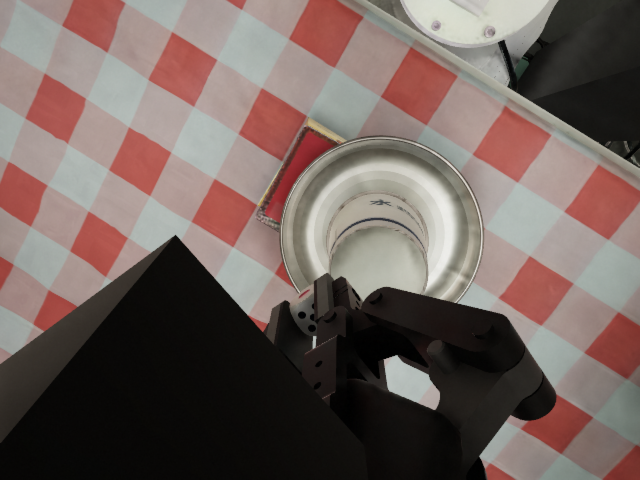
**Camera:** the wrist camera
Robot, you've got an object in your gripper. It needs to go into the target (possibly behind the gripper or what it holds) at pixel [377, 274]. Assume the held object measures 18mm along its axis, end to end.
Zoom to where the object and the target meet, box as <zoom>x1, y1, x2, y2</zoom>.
<zoom>150, 160, 470, 480</zoom>
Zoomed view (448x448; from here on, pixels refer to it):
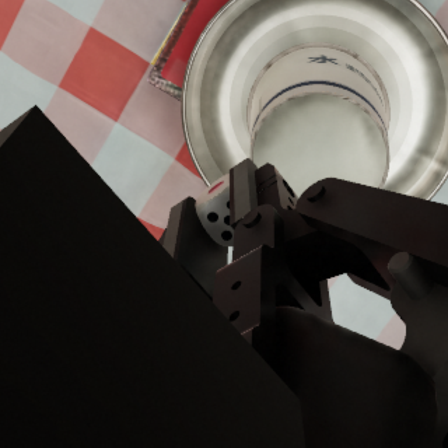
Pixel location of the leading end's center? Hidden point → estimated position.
x=234, y=198
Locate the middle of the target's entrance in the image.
x=318, y=160
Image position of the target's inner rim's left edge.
x=252, y=148
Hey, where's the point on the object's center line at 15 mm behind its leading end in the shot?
x=230, y=216
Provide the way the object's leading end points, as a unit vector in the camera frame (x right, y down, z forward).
[0.08, -0.26, 0.96]
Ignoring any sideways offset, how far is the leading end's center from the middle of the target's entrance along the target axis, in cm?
3.1 cm
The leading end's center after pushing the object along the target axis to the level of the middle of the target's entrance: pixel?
x=243, y=171
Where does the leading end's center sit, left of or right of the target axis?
Left
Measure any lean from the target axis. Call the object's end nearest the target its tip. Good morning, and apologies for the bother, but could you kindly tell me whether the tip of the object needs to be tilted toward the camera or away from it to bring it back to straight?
Away
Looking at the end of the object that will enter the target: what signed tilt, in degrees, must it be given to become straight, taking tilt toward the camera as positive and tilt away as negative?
-3°
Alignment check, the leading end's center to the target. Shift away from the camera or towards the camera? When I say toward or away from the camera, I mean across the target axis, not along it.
Towards
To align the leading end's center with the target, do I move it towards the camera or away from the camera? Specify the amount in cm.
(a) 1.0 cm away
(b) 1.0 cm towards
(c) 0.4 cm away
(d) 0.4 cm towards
b
